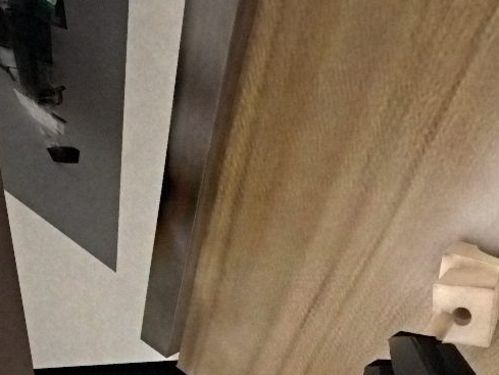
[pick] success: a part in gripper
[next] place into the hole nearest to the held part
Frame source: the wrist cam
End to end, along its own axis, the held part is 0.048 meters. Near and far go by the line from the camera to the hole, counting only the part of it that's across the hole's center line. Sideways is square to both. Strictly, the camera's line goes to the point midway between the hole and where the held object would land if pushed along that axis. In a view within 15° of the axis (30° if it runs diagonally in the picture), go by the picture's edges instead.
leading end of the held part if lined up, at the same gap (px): [460, 318]
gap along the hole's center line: 2.2 mm
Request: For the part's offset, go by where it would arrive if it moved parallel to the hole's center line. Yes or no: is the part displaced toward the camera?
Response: No
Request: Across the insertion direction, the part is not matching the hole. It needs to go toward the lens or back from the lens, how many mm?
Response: Toward the lens, 4.9 mm.
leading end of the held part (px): [444, 319]
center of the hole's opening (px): [461, 316]
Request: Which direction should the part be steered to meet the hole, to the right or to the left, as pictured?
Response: It should be steered to the right.
